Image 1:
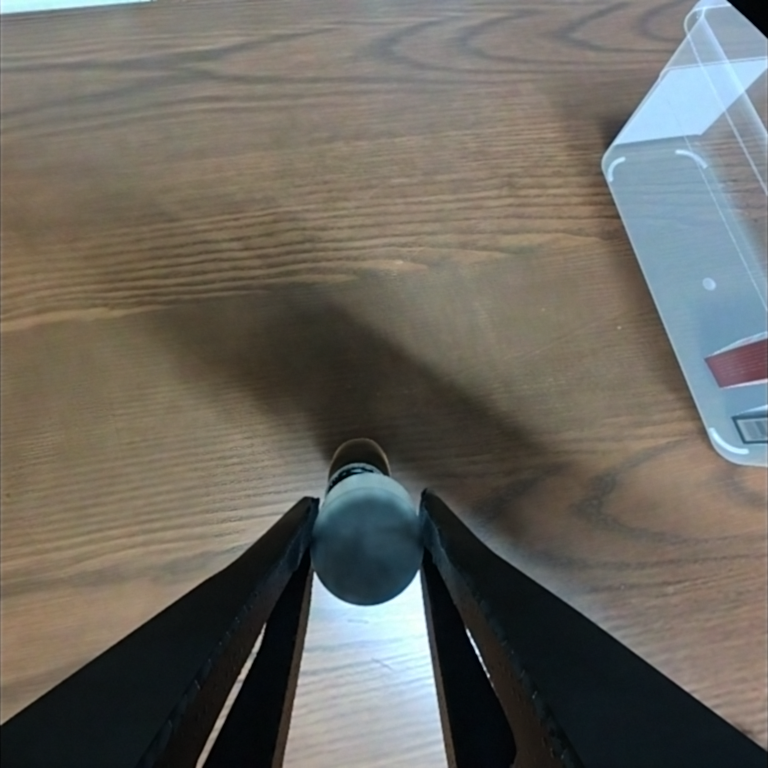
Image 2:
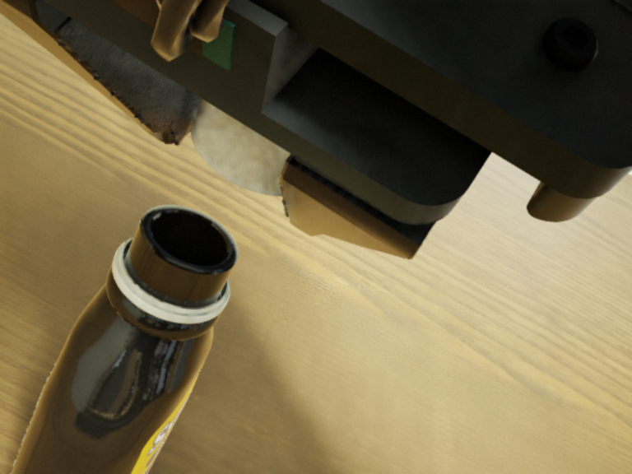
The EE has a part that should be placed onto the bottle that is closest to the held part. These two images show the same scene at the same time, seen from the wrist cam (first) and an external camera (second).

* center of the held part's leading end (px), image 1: (368, 523)
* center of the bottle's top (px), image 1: (356, 503)
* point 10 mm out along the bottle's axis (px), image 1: (354, 508)
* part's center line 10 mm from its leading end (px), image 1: (367, 537)
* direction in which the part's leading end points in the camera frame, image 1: [-0.04, 0.09, 1.00]
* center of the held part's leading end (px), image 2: (256, 149)
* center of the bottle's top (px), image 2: (190, 236)
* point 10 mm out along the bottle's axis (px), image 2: (205, 204)
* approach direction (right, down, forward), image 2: [-0.42, 0.74, 0.53]
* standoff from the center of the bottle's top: 29.6 mm
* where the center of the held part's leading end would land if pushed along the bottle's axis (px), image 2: (208, 249)
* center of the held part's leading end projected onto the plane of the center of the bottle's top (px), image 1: (369, 504)
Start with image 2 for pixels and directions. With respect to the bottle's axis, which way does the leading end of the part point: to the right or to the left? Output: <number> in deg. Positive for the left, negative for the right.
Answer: -1
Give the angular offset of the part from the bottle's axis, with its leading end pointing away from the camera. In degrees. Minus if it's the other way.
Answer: 7
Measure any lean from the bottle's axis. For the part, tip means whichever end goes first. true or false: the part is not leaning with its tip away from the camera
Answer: false
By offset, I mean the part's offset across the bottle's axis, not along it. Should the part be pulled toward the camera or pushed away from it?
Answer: pushed
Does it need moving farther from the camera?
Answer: Yes.
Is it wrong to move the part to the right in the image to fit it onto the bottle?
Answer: Yes
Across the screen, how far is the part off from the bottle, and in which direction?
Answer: 5.0 mm to the right
